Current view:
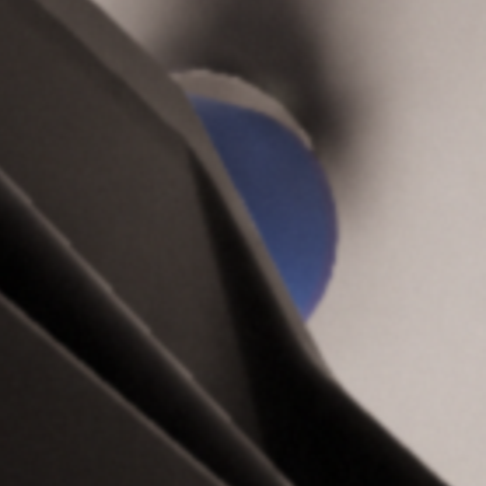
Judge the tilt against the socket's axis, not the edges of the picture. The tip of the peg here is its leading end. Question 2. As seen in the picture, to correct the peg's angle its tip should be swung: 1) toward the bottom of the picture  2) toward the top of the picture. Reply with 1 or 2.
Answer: 2
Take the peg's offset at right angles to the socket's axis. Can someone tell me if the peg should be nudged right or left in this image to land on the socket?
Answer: It should be nudged left.
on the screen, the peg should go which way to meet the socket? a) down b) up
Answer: b
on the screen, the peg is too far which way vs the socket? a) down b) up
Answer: a
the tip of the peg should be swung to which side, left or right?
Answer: left
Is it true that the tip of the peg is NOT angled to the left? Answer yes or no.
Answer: yes
